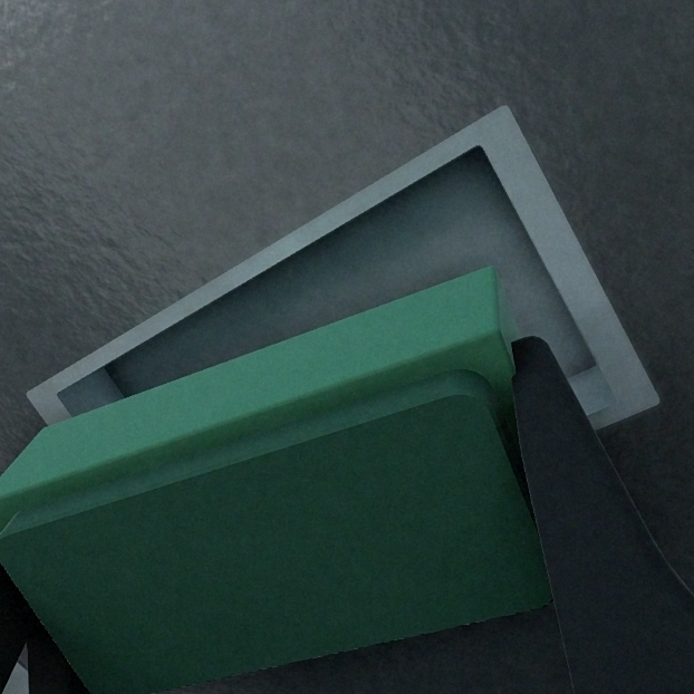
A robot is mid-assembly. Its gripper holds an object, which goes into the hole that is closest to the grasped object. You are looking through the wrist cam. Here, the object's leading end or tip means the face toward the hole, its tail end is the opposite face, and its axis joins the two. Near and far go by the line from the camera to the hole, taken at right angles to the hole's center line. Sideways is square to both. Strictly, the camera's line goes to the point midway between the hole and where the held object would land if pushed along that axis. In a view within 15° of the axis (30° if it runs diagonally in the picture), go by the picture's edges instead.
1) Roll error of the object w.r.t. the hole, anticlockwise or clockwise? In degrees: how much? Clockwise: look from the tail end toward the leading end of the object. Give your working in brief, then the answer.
Across its leading end, its midline runs from x=97, y=520 to x=538, y=383
Matched to the hole, that would run from x=116, y=545 to x=522, y=349
So it's rolled about 9° clockwise
Answer: clockwise, 9 degrees
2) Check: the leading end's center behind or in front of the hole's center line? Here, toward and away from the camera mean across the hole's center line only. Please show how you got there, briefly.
Leading end at x=297, y=458, hole at x=313, y=397
Gap along the axis ≈ 6.3 mm
Pushed straight in, it lands at x=307, y=437
Its miss has a component of 38.3 px away from the viewer
Scale that way ≈ 6.54 px/mm
Offset = 38.3 / 6.54 = 5.9 mm
Answer: behind
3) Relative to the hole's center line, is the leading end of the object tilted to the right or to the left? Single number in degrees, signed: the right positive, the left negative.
-4
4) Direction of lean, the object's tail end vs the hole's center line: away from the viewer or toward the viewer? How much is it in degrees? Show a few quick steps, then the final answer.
Leading end at x=297, y=458
20 mm back along its center line: x=266, y=548
If it were straight, that would be at x=256, y=540
The difference has a component of 3.1 px away from the viewer
At about 7.29 px/mm, that's 3.1 / 7.29 = 0.4 mm
Its tail end leans asin(0.4 / 20) = 1° that way, so its leading end points toward the viewer
Answer: away, 1 degree
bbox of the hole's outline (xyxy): [55, 143, 618, 583]
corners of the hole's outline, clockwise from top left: x=55, y=394, x=480, y=143, x=618, y=402, x=192, y=583
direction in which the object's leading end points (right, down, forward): [0.18, -0.47, 0.86]
